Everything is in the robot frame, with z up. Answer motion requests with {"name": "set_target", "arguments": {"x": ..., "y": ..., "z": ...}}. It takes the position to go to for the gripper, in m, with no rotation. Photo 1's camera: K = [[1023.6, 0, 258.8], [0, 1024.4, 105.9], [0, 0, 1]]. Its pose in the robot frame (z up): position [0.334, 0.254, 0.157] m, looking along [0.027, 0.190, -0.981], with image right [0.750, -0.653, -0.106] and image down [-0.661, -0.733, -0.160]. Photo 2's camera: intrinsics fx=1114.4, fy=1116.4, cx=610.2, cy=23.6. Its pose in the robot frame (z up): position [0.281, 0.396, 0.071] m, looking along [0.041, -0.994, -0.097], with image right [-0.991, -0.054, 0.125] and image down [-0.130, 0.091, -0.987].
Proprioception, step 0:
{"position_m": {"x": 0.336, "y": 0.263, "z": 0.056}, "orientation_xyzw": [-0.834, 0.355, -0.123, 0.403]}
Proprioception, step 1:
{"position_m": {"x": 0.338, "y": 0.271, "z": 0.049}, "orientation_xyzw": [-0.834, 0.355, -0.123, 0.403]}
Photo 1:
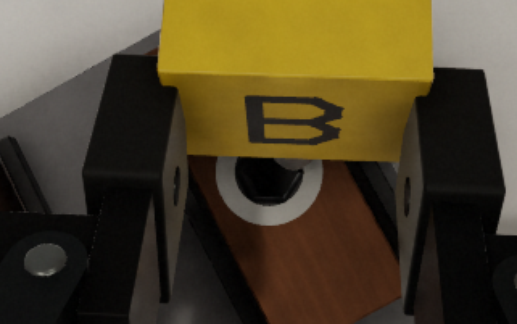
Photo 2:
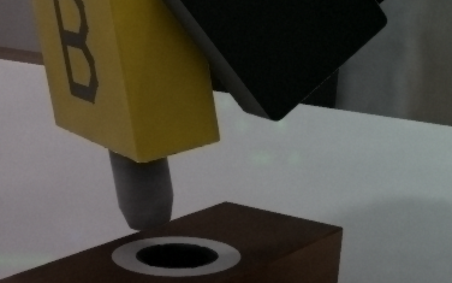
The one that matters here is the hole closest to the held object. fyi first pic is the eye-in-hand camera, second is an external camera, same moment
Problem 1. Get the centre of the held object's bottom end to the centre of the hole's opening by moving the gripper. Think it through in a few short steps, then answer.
Now at {"x": 0.338, "y": 0.271, "z": 0.049}
Move by {"x": -0.004, "y": 0.001, "z": -0.003}
x: 0.338 - 0.004 = 0.334
y: 0.271 + 0.001 = 0.272
z: 0.049 - 0.003 = 0.046
=> {"name": "set_target", "arguments": {"x": 0.334, "y": 0.272, "z": 0.046}}

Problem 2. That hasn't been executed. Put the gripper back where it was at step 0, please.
{"name": "set_target", "arguments": {"x": 0.336, "y": 0.263, "z": 0.056}}
